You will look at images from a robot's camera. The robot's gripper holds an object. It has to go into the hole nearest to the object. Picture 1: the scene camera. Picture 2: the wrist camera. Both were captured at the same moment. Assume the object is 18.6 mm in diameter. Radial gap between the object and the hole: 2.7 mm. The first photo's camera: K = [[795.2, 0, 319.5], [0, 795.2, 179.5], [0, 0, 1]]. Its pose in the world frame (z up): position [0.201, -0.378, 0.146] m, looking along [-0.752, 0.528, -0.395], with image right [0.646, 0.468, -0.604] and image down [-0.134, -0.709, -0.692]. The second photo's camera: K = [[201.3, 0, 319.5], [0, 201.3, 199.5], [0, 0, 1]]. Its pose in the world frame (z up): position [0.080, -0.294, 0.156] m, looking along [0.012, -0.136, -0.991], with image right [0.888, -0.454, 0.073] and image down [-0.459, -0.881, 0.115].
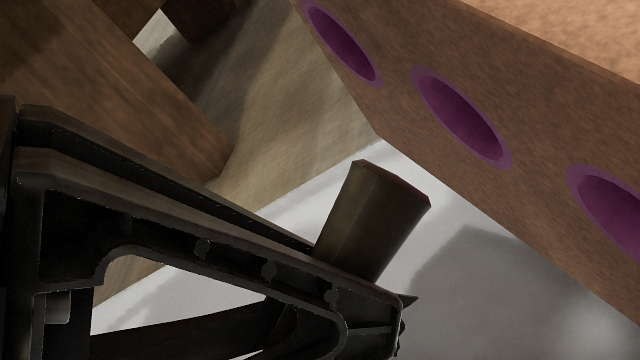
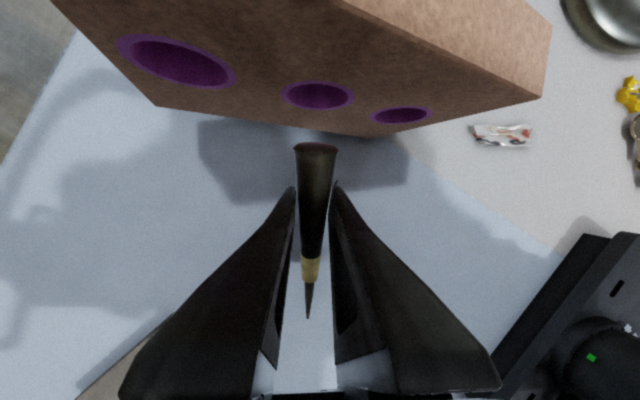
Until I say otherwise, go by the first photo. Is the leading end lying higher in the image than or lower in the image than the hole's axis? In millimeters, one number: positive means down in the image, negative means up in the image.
-1

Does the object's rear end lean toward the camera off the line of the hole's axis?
No

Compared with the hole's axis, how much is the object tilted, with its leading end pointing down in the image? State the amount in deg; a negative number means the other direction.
-16

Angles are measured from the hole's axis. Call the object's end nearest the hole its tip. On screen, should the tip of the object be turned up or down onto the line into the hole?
down

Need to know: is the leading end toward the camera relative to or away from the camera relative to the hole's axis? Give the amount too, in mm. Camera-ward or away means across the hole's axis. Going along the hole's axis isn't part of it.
0 mm
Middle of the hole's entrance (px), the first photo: x=459, y=118
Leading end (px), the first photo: x=396, y=174
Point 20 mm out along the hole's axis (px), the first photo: x=390, y=184
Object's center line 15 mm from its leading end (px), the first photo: x=359, y=238
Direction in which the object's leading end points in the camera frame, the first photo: [0.50, -0.86, -0.03]
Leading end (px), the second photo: x=316, y=143
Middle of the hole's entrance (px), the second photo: x=317, y=98
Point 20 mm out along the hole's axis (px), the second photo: x=316, y=149
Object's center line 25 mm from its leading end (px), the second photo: x=313, y=200
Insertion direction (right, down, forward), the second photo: [0.04, -0.99, -0.11]
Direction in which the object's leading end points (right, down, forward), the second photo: [0.06, -0.91, -0.41]
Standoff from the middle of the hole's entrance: 18 mm
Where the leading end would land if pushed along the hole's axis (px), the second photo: x=317, y=97
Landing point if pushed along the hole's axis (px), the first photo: x=458, y=116
